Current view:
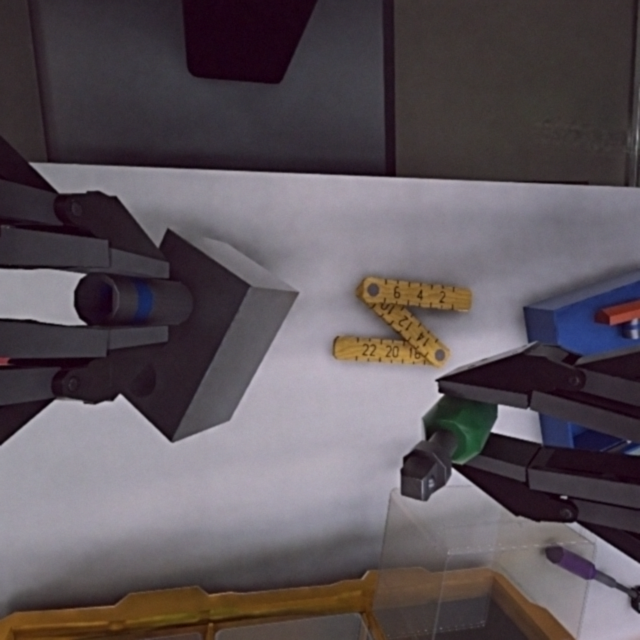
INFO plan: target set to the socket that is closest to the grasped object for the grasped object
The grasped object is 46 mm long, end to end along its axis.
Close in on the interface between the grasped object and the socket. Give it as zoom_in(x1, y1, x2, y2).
zoom_in(10, 200, 220, 410)
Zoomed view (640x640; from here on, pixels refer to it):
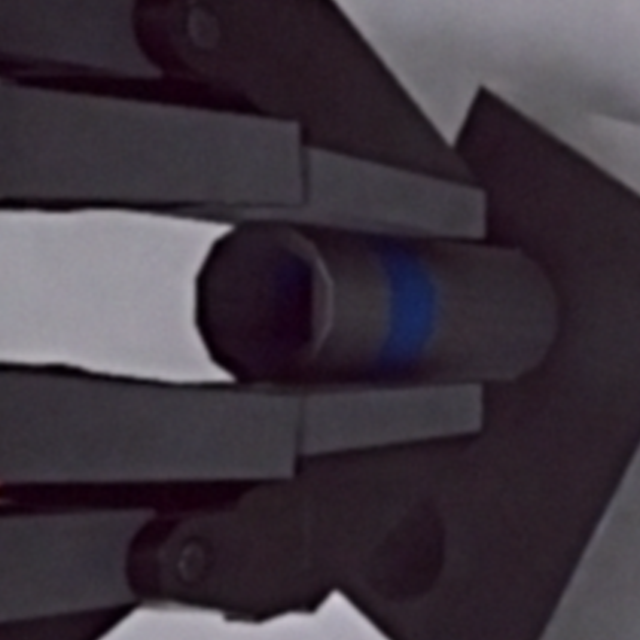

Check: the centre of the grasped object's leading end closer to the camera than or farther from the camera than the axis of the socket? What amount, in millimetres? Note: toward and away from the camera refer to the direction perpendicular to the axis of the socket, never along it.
closer, 2.5 mm

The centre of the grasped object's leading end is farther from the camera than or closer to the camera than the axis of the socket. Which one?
closer

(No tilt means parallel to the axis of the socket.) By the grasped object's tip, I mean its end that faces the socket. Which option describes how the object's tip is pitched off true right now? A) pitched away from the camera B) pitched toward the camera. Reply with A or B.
A

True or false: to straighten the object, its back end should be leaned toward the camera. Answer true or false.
false

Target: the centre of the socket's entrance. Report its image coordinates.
(504, 314)

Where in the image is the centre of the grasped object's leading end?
(501, 314)

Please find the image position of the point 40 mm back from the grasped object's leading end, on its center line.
(299, 304)

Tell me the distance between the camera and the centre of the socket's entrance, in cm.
20.1 cm

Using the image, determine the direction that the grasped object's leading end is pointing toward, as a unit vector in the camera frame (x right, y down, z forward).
[0.25, -0.01, 0.97]

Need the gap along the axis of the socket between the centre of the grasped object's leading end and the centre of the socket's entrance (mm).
3.2 mm

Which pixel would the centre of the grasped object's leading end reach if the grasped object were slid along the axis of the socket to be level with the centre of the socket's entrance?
(516, 314)

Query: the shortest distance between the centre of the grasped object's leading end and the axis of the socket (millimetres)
2.5 mm
